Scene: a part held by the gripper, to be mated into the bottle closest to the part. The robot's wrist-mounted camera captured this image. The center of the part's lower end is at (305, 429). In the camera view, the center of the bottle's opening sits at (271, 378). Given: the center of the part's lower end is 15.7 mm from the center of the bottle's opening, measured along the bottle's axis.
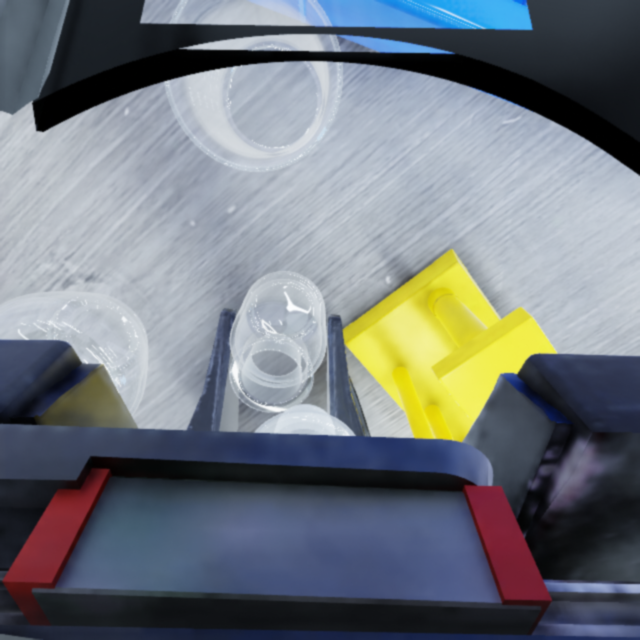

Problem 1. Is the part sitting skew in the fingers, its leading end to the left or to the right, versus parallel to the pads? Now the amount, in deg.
Unclear from this view: probably between 8 deg left and 23 deg right. I'd look again from closer, or from another side.
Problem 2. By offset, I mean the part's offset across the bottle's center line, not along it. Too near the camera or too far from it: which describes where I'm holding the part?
Too far from it.
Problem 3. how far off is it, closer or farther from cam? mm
farther, 11.1 mm
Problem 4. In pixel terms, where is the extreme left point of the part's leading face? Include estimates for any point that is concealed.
(275, 426)
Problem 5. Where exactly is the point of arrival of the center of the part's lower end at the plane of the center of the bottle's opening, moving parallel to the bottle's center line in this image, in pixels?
(305, 406)
